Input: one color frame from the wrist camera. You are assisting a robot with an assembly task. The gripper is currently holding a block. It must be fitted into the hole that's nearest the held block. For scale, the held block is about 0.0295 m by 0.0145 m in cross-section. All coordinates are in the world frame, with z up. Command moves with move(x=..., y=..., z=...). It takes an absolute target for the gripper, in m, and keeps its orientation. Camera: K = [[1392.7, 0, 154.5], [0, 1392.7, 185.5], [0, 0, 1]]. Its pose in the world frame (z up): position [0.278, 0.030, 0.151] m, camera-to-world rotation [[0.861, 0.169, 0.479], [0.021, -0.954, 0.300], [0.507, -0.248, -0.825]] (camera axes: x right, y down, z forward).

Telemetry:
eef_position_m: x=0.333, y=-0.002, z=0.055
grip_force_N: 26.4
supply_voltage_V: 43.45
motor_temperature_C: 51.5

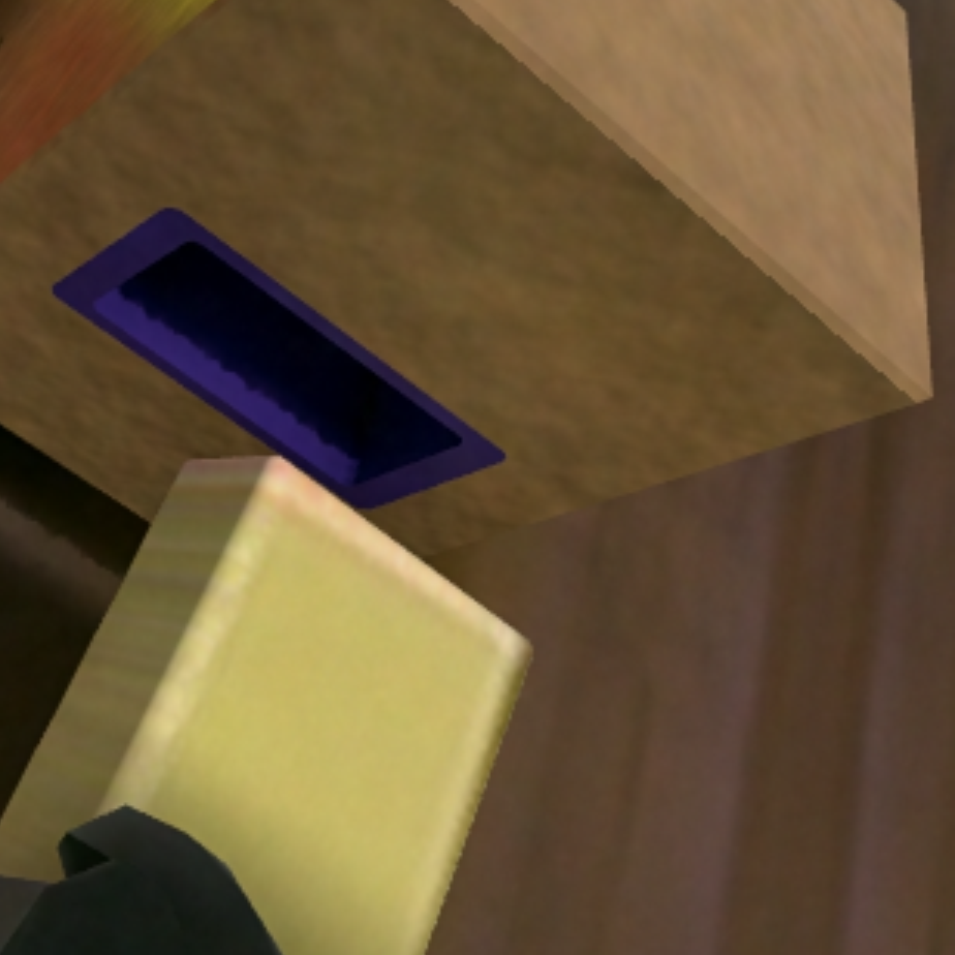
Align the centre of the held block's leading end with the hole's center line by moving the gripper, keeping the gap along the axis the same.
move(x=0.322, y=0.004, z=0.054)
